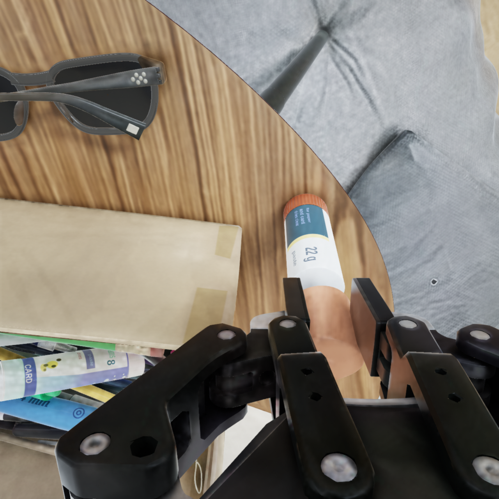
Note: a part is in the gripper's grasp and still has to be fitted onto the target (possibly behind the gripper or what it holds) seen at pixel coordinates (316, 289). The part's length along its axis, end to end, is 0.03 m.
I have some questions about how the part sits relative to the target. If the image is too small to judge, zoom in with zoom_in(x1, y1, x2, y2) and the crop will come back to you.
zoom_in(220, 230, 410, 420)
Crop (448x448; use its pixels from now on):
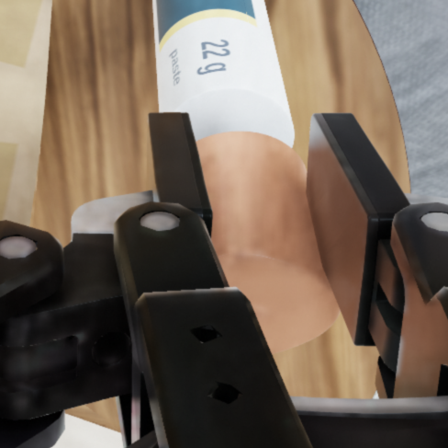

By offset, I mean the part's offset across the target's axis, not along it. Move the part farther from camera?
Yes

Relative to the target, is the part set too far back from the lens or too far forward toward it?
Too far forward toward the lens, 1.9 mm.

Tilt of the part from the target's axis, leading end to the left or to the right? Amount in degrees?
1 degree left
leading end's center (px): [233, 186]
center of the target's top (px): [227, 140]
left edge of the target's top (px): [161, 149]
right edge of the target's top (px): [294, 132]
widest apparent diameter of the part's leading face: 148 px
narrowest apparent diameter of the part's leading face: 107 px
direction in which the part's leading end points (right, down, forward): [0.02, -0.57, 0.82]

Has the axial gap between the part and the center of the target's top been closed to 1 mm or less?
no
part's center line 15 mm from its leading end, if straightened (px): [242, 245]
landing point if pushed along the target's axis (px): [226, 133]
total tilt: 1 degree
